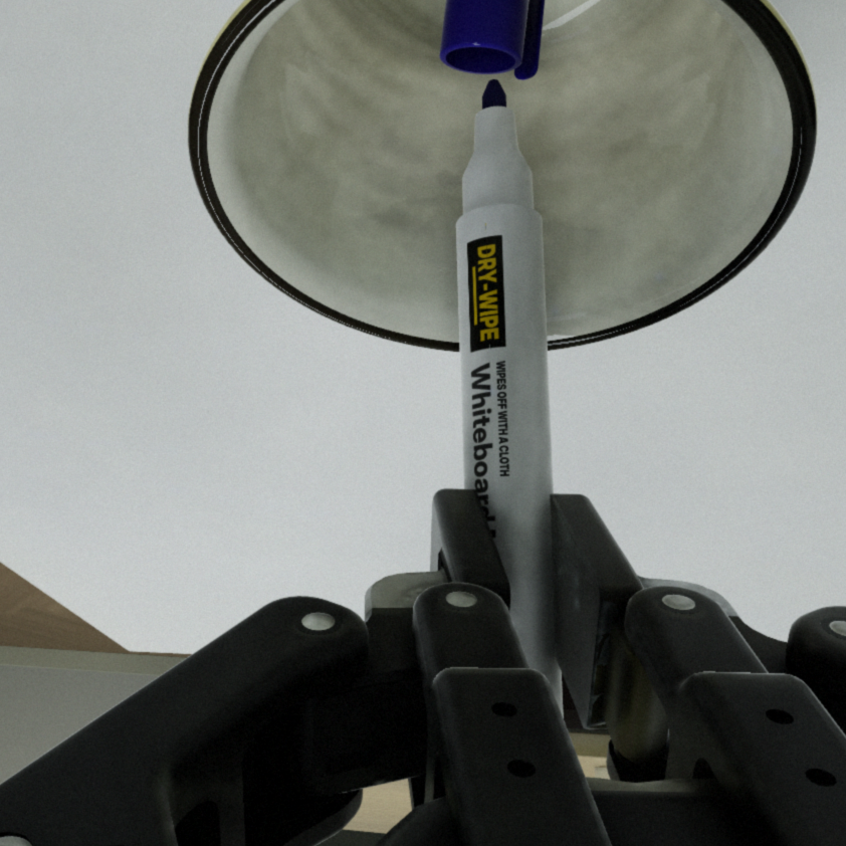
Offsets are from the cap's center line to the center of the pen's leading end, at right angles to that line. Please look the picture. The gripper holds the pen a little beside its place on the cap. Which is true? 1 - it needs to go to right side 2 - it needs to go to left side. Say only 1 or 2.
2

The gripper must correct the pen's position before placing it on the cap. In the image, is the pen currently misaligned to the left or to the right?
To the right

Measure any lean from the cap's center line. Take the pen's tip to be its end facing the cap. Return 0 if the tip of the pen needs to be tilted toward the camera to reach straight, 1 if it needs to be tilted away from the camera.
0

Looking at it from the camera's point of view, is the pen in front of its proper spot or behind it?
front

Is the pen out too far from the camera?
No

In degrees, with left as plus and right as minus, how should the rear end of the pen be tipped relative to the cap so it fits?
+8°
